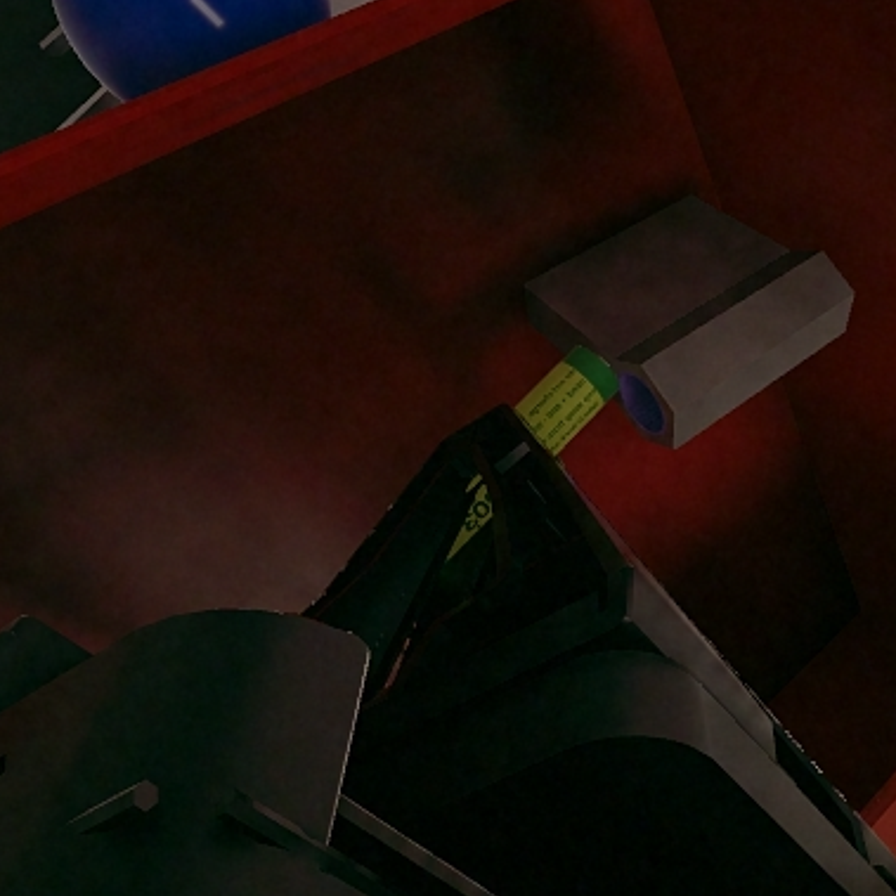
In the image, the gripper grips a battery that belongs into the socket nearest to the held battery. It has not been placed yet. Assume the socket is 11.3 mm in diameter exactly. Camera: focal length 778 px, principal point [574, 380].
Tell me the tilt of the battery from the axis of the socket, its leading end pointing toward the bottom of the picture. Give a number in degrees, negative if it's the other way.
-13
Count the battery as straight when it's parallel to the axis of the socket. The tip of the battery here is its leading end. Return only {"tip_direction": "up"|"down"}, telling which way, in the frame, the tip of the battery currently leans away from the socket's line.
{"tip_direction": "up"}
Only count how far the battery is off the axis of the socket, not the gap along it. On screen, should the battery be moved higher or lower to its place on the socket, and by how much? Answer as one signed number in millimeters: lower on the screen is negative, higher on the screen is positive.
-9.4 mm
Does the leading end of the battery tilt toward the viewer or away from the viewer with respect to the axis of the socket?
Toward
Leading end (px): [603, 362]
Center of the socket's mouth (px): [641, 403]
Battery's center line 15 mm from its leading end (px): [541, 424]
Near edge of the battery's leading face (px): [610, 357]
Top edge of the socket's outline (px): [623, 375]
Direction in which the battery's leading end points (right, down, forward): [0.68, -0.69, 0.22]
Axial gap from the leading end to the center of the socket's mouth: 1.7 mm
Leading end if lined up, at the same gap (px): [633, 408]
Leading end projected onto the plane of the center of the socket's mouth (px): [610, 357]
